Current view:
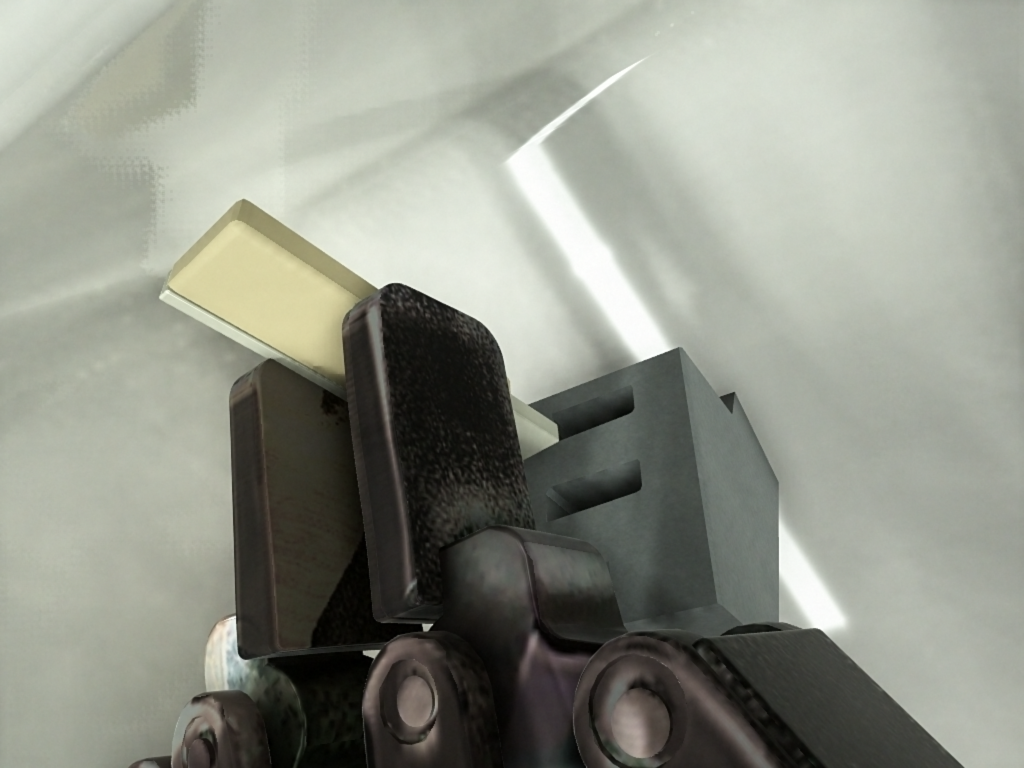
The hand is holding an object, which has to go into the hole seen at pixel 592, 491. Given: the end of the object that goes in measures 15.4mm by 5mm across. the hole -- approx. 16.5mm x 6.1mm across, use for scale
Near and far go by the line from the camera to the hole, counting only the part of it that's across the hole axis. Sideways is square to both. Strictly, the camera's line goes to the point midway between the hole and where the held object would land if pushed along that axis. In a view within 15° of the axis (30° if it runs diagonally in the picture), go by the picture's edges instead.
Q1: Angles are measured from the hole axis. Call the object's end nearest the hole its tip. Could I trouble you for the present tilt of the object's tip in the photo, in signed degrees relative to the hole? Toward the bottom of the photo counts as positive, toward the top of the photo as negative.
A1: -7°

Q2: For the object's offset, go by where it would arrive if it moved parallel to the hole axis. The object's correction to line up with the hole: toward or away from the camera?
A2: Toward

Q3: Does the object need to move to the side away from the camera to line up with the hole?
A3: No

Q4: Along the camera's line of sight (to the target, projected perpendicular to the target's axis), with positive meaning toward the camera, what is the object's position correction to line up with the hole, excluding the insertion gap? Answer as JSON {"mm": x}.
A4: {"mm": 8}

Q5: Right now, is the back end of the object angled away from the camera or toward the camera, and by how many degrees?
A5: Away from the camera, 4 degrees

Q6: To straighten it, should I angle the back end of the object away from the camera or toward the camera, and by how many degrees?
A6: Toward the camera, 4 degrees

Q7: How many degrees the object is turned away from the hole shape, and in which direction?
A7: 3° counterclockwise
